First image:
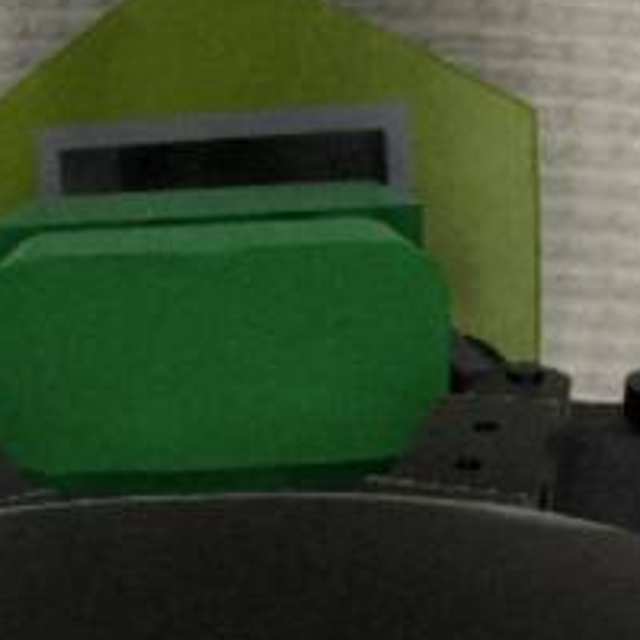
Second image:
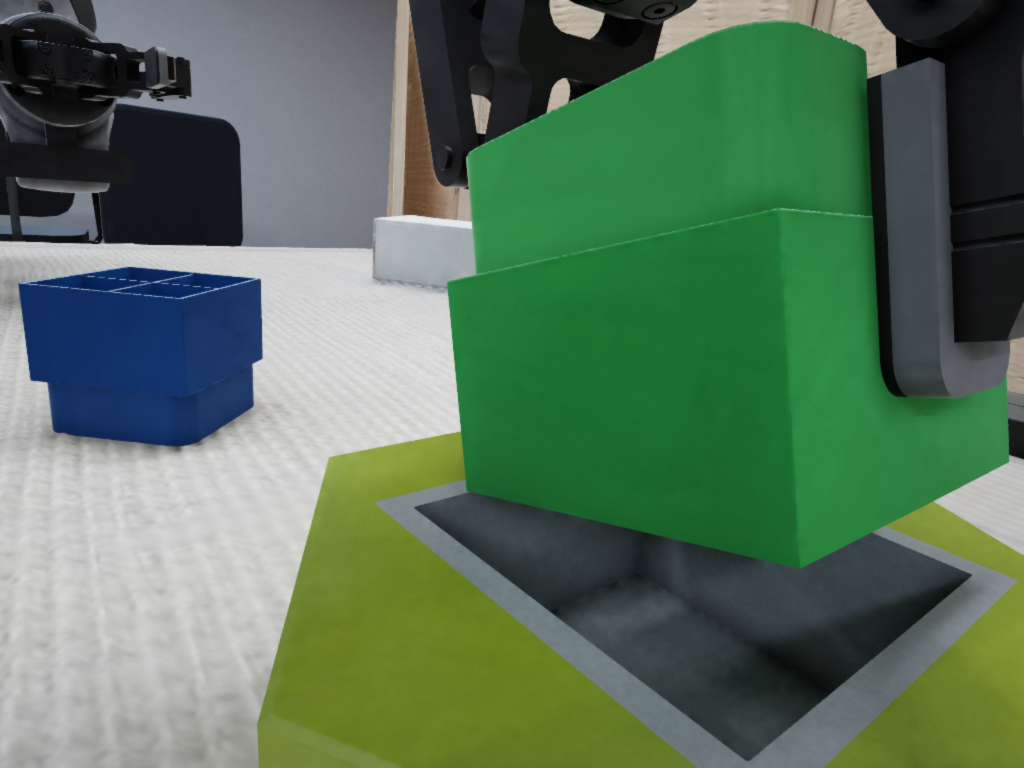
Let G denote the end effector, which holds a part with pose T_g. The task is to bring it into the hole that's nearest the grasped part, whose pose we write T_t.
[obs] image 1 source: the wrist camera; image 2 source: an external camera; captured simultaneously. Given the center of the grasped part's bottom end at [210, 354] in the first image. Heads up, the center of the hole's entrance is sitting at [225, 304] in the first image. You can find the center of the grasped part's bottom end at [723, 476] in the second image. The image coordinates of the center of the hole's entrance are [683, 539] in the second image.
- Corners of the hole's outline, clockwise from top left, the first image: [57, 149], [384, 128], [395, 461], [89, 452]
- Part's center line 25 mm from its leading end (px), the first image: [212, 399]
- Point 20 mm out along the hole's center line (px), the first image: [198, 331]
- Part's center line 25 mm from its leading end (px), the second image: [713, 328]
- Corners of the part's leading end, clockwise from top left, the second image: [465, 490], [689, 436], [1010, 461], [800, 569]
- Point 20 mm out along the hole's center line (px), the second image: [702, 427]
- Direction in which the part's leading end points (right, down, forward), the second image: [0.08, 0.99, 0.07]
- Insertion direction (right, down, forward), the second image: [-0.08, 0.96, 0.28]
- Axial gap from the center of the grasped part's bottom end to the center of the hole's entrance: 10.2 mm
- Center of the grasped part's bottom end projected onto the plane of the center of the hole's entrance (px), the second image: [713, 531]
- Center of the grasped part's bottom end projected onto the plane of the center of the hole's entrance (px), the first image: [223, 340]
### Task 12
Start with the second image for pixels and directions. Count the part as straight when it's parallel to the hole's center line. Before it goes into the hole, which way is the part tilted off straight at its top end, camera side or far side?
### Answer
Far side
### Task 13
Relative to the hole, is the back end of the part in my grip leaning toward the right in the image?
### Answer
No
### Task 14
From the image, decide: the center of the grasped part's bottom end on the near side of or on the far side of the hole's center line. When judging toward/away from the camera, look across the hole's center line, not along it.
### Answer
Far side
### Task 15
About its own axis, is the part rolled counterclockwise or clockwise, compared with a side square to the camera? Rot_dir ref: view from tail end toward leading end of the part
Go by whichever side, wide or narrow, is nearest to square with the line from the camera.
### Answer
Clockwise
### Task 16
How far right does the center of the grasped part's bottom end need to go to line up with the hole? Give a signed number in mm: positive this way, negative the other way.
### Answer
-4.5
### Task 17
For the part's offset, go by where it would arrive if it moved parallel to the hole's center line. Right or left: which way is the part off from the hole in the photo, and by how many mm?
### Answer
Right, 4.5 mm
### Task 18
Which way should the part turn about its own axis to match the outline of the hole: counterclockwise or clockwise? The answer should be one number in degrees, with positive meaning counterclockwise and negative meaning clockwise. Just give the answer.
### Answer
1
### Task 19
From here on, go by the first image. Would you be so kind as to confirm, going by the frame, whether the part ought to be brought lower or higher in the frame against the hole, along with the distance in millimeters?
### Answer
Higher, 7.2 mm
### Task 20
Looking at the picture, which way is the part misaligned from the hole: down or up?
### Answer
Down
